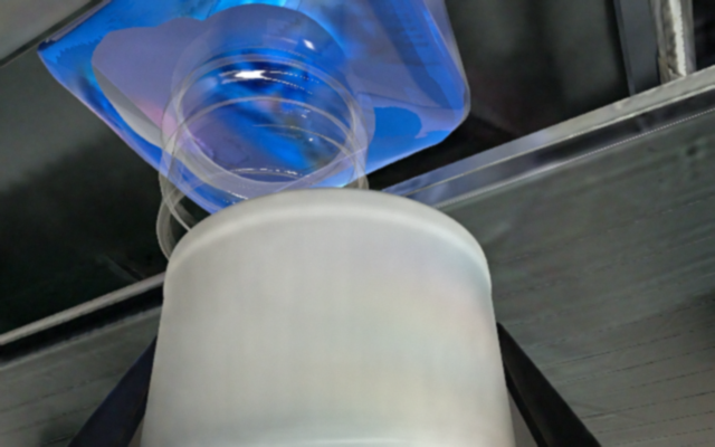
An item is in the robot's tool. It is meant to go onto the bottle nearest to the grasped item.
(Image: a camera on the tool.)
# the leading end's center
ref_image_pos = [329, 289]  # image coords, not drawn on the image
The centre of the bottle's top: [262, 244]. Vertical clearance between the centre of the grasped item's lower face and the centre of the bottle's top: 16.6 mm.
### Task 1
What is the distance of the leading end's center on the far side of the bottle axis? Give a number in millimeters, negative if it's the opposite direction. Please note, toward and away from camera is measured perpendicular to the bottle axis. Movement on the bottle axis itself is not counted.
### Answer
-11.3

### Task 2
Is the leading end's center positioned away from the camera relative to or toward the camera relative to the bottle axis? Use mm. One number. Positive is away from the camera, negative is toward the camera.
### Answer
-11.3

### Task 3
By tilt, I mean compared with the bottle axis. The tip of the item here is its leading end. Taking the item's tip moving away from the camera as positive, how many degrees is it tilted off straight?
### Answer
-4°

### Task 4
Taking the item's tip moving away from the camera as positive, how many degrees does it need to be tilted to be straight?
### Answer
4°
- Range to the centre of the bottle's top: 9.3 cm
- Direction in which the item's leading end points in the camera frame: [-0.03, -0.79, 0.61]
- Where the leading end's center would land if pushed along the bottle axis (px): [329, 198]
